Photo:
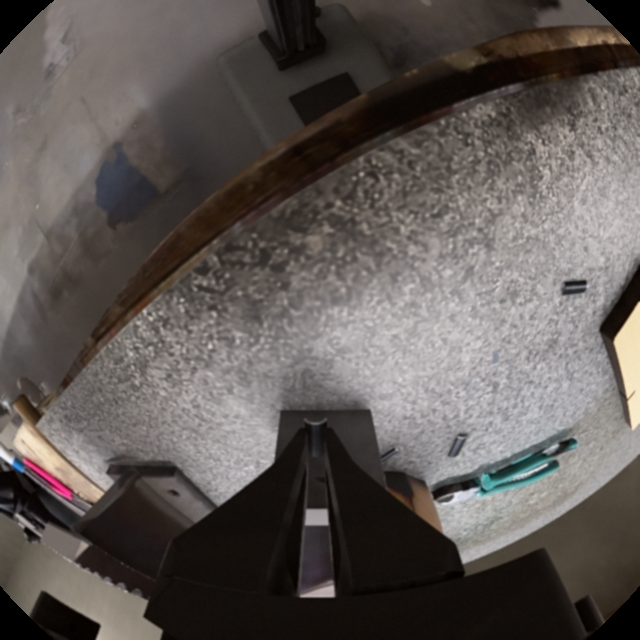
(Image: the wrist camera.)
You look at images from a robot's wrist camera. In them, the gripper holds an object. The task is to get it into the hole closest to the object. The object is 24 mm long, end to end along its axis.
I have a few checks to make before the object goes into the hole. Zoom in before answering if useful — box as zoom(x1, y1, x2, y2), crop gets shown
zoom(260, 400, 360, 500)
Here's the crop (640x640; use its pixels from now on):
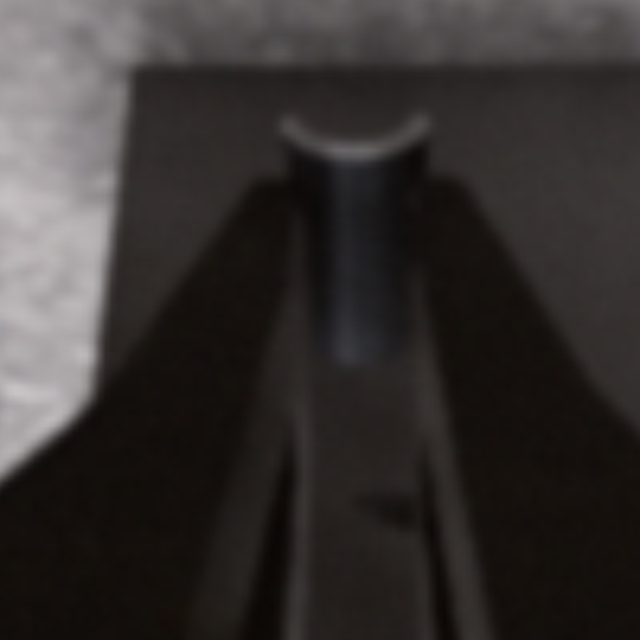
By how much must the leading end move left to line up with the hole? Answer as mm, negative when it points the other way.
-4.1
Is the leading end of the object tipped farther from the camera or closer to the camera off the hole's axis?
Farther
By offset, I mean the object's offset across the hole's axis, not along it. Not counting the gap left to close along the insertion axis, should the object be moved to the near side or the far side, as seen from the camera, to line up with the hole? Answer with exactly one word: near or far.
near
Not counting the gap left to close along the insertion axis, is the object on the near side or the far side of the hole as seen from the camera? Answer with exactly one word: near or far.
far
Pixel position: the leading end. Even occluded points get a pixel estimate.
(363, 349)
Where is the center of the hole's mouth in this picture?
(418, 512)
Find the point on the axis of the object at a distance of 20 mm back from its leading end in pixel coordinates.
(356, 174)
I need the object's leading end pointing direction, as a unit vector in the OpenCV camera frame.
[0.01, 0.86, 0.51]
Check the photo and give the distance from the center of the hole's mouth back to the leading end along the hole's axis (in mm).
18.2 mm
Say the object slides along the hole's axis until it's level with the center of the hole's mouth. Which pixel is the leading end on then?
(362, 489)
